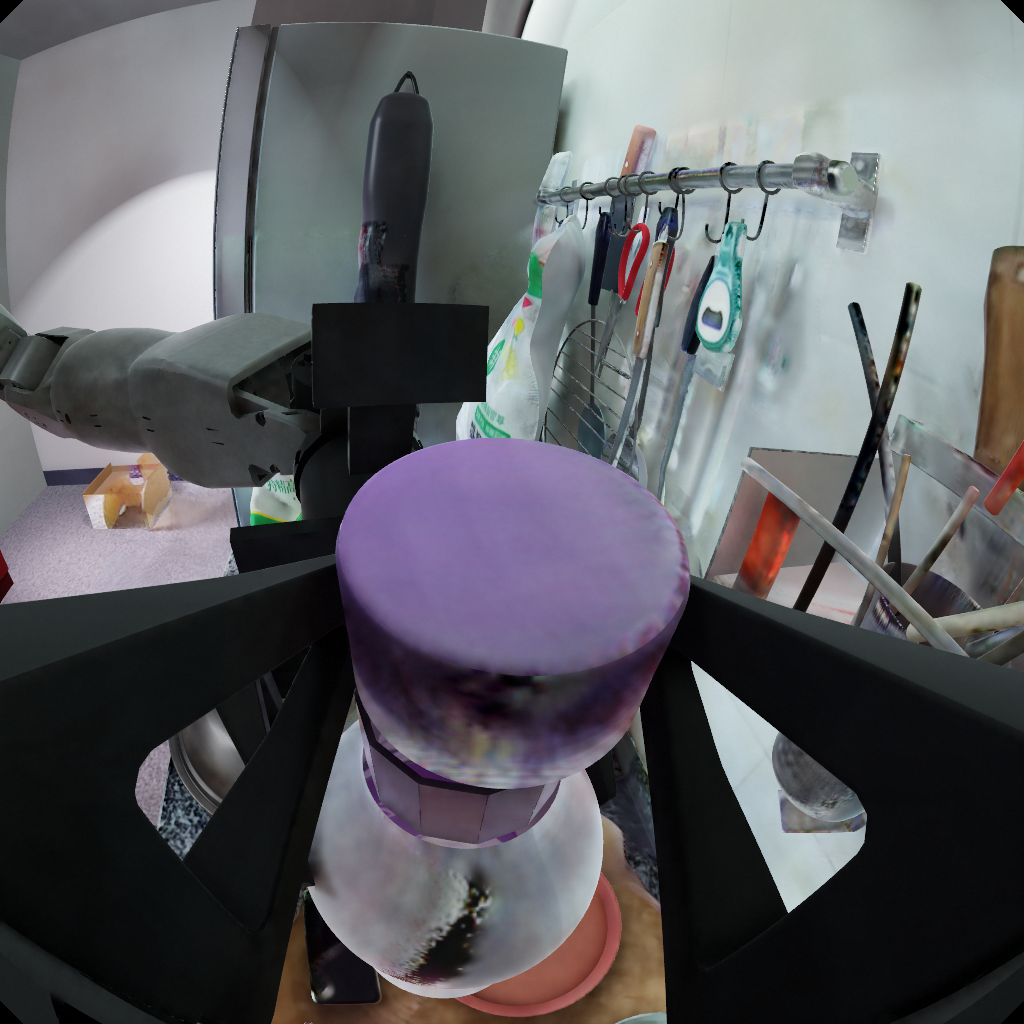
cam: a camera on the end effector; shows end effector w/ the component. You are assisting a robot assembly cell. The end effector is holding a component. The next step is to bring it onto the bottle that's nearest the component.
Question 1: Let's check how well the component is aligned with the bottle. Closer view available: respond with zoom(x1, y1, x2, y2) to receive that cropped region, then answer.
zoom(220, 360, 720, 860)
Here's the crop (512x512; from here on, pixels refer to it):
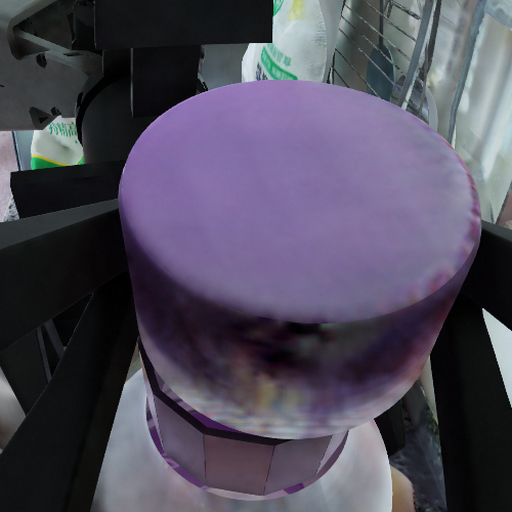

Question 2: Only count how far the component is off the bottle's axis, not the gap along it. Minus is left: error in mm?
4.2 mm

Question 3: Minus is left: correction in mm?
-4.2 mm

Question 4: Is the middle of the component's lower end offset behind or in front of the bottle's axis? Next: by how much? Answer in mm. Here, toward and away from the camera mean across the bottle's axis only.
0.0 mm

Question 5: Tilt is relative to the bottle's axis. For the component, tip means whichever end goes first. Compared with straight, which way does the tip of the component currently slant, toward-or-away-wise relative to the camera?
Away from the camera

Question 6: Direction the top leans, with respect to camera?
Toward the camera.

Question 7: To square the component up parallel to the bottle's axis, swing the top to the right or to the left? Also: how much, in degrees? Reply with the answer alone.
right, 1.3°

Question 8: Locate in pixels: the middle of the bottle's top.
[257, 339]

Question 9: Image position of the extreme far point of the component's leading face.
[299, 198]

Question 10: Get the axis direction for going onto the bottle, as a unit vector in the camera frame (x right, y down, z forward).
[-0.13, 0.85, 0.52]

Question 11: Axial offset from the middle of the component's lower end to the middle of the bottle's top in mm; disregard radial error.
12.3 mm

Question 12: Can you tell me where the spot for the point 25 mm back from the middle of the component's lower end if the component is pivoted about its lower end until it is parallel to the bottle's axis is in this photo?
[309, 170]

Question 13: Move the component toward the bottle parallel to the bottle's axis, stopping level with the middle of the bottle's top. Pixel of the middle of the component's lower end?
[280, 343]
